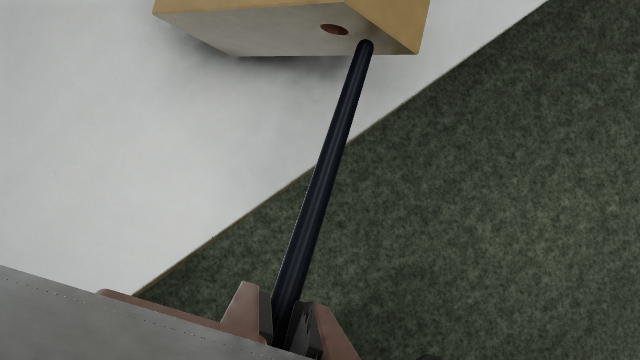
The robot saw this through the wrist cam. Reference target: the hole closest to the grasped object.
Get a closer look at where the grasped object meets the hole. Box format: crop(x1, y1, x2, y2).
crop(240, 0, 400, 160)
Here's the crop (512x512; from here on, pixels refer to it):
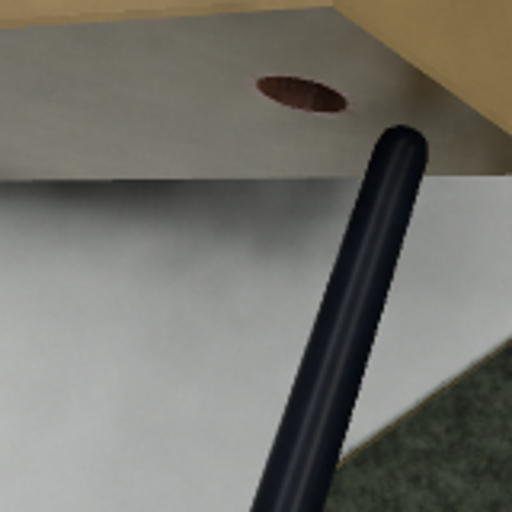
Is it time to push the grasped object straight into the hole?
No. Swing the grasped object's back end 5° right, pivoting on its leading end. Move the grasped object 8.7 mm left. Then guide it straight in.
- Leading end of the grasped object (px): (409, 128)
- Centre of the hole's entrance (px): (302, 94)
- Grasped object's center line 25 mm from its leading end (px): (312, 430)
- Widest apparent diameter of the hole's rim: 93 px
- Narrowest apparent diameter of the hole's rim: 30 px
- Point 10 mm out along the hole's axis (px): (273, 215)
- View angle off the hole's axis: 72°
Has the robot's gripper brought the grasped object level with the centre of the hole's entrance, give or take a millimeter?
Yes
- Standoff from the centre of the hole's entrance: 0.8 mm
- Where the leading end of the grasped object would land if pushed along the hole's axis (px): (411, 118)
